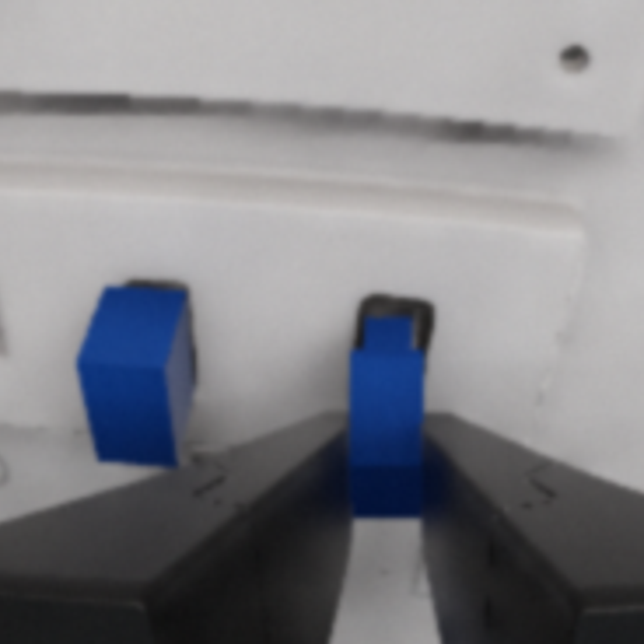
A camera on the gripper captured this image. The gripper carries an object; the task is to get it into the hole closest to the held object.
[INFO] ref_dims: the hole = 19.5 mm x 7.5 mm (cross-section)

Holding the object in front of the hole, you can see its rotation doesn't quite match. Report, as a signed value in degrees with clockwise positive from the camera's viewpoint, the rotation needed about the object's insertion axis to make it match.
+6 degrees

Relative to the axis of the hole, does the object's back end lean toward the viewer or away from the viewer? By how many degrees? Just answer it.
toward, 7°

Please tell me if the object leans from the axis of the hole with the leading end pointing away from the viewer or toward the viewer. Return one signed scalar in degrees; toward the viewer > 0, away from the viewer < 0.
-7

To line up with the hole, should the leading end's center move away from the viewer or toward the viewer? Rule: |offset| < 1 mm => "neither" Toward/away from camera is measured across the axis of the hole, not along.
neither

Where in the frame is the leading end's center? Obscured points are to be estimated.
[389, 367]

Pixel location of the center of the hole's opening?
[391, 355]

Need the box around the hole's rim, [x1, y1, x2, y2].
[362, 304, 423, 400]

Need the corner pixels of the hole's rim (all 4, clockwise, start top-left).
[372, 304], [423, 308], [408, 400], [362, 397]

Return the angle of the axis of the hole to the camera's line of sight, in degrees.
43°

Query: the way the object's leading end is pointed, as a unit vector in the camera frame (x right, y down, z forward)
[-0.05, -0.59, 0.81]

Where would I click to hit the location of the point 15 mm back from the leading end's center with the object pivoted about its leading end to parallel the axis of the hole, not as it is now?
[388, 443]

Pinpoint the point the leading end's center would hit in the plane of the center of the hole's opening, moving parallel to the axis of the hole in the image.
[389, 355]

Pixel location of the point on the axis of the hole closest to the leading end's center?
[391, 366]
